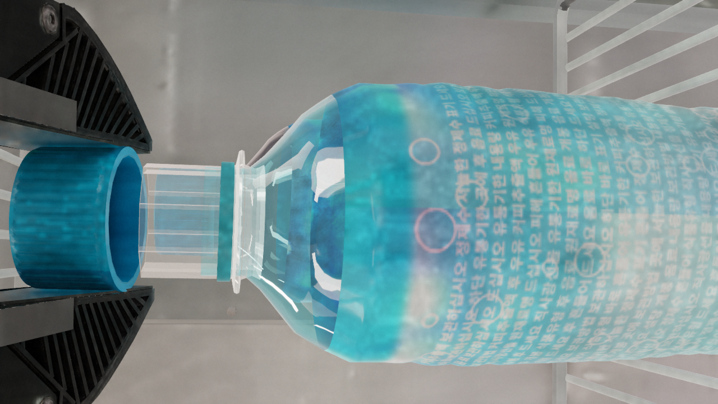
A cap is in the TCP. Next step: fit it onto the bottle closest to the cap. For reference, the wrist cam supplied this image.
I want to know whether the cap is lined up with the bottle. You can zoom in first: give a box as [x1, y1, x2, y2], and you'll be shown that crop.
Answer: [0, 70, 240, 310]
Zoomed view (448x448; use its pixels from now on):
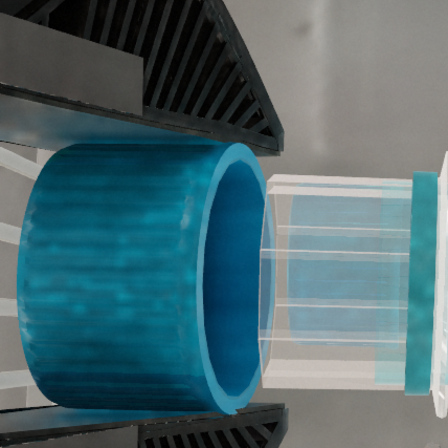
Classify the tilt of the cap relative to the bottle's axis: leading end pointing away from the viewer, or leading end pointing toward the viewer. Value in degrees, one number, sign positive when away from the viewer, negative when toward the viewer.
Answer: -10
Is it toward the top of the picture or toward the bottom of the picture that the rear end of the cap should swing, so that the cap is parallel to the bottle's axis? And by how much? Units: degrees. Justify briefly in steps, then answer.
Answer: Leading end at [240, 278]
20 mm back along its center line: [68, 276]
If it were straight, that would be at [59, 274]
The difference has a component of 2.2 px toward the bottom of the picture
At about 8.69 px/mm, that's 2.2 / 8.69 = 0.3 mm
Its rear end leans asin(0.3 / 20) = 1° that way, so its leading end points toward the top of the picture
Answer: Up, 1°
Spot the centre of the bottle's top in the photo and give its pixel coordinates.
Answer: [268, 279]
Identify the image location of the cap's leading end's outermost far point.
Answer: [275, 279]
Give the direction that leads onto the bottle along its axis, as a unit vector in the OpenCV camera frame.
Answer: [0.98, 0.03, 0.17]
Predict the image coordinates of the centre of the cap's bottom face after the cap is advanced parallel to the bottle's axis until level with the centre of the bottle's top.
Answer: [265, 279]
